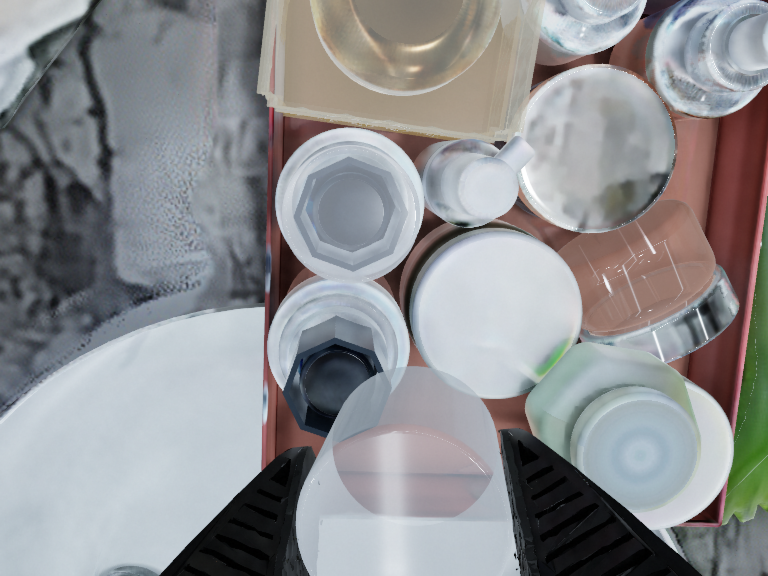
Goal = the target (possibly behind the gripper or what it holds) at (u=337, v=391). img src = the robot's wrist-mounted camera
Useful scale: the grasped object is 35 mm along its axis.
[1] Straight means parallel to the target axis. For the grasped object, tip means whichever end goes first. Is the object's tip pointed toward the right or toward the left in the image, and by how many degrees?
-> Toward the right, 7.7°
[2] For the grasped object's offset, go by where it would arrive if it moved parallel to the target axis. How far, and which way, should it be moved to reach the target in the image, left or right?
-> 15 mm left
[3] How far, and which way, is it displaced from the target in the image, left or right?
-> 15 mm right
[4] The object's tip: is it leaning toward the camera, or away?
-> away
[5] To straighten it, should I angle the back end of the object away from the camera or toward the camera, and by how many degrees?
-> Away from the camera, 3.3 degrees
